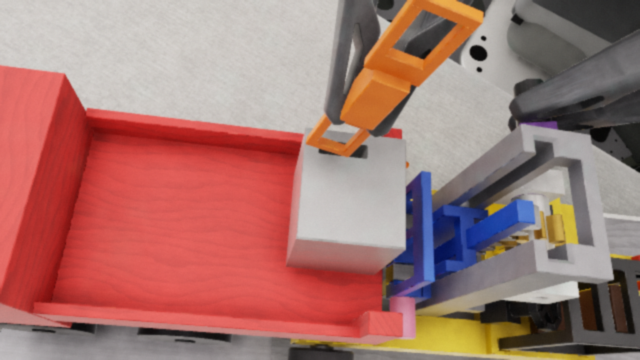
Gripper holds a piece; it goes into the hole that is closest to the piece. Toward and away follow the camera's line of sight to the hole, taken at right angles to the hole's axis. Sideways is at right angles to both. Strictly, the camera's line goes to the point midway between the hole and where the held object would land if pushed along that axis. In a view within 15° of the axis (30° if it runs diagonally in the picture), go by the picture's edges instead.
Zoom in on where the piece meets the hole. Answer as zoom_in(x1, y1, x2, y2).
zoom_in(270, 60, 430, 220)
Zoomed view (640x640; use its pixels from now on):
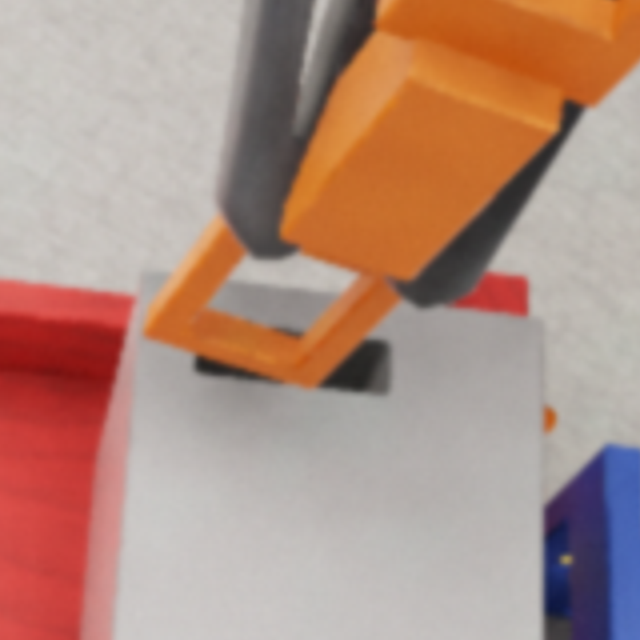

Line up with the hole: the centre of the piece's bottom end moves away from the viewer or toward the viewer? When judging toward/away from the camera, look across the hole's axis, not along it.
Away

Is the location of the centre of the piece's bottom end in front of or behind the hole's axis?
In front

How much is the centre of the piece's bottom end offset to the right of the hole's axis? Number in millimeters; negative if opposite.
-5.1

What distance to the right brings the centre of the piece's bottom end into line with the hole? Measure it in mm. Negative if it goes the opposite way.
5.1

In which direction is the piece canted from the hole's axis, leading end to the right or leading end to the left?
Left

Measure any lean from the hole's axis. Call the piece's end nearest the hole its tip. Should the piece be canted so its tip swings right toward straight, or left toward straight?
Right

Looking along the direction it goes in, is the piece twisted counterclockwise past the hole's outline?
No.

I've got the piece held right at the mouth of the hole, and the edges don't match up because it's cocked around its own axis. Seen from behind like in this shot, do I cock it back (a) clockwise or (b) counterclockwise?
b

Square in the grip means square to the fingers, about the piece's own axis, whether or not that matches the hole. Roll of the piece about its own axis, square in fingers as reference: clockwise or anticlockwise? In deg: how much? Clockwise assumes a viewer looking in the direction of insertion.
1° clockwise
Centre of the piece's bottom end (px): (231, 349)
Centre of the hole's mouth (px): (293, 357)
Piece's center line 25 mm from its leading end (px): (350, 210)
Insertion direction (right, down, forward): [-0.14, 0.36, 0.92]
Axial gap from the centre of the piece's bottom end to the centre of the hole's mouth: 9.2 mm
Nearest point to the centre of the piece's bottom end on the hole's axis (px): (313, 311)
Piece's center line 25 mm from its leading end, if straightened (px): (284, 200)
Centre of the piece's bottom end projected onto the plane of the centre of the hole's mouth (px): (214, 394)
